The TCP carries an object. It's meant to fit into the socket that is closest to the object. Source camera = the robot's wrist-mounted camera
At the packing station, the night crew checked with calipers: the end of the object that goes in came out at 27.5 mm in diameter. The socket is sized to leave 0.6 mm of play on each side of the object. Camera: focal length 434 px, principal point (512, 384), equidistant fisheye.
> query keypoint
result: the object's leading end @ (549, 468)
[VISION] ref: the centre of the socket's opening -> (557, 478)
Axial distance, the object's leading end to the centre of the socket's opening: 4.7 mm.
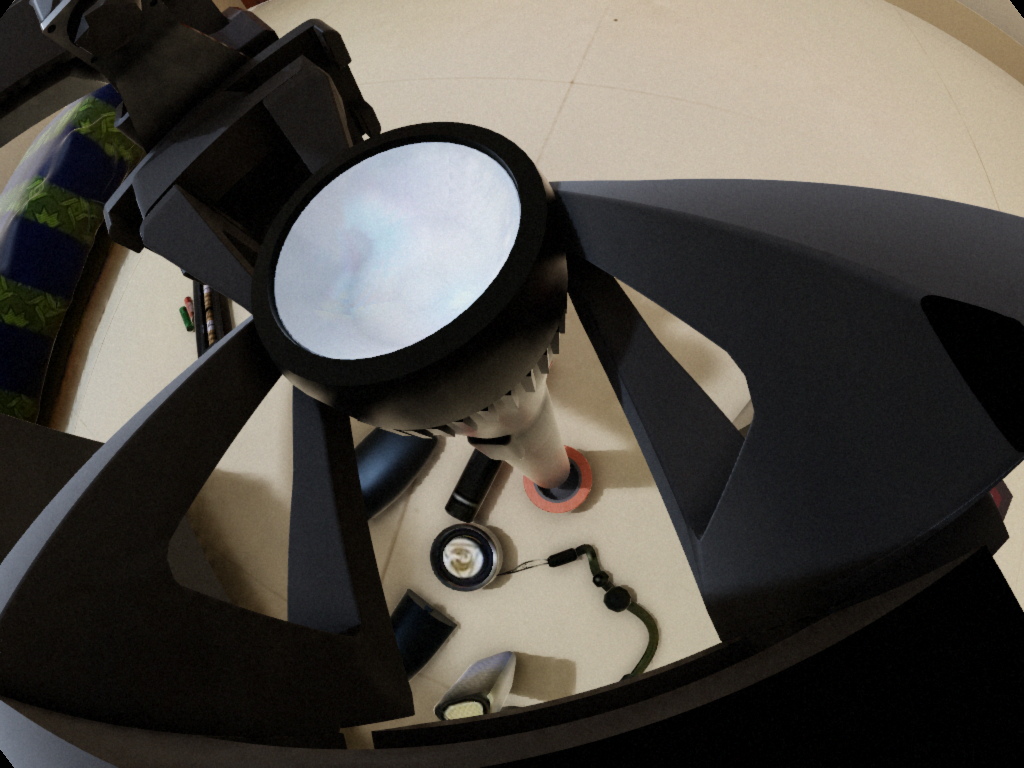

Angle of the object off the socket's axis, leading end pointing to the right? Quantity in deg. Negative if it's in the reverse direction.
0
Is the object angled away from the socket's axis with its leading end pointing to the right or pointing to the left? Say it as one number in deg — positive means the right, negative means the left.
0
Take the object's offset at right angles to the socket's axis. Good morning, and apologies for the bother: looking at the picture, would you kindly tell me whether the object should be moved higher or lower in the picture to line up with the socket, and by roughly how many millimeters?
Lower, by 7 mm
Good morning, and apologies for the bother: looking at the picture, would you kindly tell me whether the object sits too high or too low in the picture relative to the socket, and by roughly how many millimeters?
Too high, by 7 mm
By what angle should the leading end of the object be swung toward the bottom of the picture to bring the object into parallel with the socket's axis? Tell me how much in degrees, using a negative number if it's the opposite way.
-2
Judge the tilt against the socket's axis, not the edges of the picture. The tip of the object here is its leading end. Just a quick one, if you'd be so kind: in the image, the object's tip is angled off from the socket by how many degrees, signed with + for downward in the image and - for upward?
+2°
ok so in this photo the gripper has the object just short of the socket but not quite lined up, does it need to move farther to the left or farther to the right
farther to the right
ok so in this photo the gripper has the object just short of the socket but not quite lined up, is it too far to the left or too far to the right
too far to the left
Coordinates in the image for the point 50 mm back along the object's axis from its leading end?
(541, 457)
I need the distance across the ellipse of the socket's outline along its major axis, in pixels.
43 px
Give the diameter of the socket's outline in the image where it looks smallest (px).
42 px
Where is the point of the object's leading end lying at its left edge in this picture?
(529, 468)
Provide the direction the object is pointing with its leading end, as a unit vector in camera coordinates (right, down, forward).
[0.17, 0.31, 0.94]
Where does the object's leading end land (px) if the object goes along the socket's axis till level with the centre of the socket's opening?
(550, 468)
